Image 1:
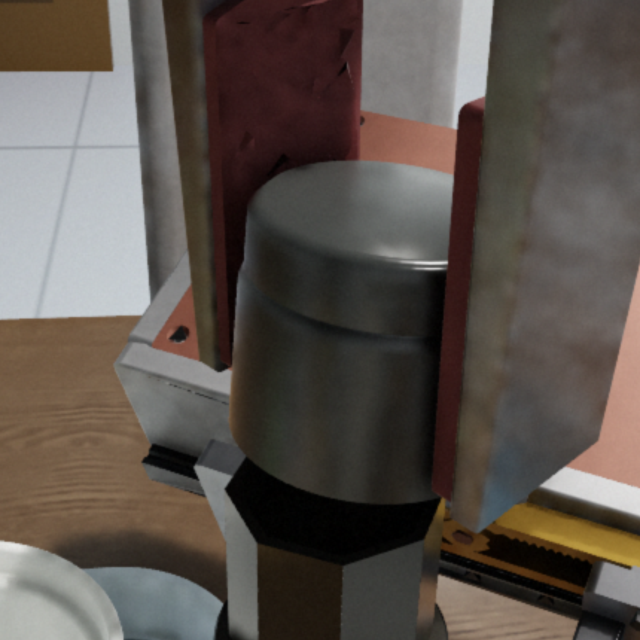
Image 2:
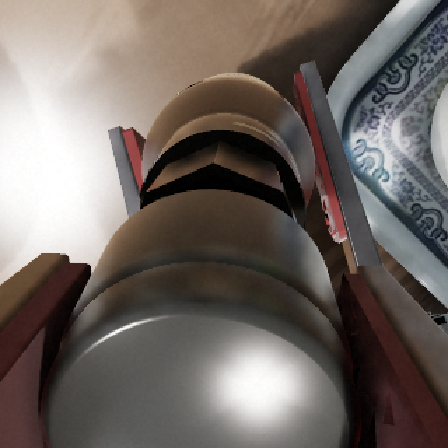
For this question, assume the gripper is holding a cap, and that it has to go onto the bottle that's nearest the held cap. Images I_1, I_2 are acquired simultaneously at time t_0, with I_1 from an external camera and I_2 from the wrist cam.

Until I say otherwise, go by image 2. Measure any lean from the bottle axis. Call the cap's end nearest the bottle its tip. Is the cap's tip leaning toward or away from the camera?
It's leaning toward the camera.
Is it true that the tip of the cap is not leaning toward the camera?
No
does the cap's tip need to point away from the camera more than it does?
yes
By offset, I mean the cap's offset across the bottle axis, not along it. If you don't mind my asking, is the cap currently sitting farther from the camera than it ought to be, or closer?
farther
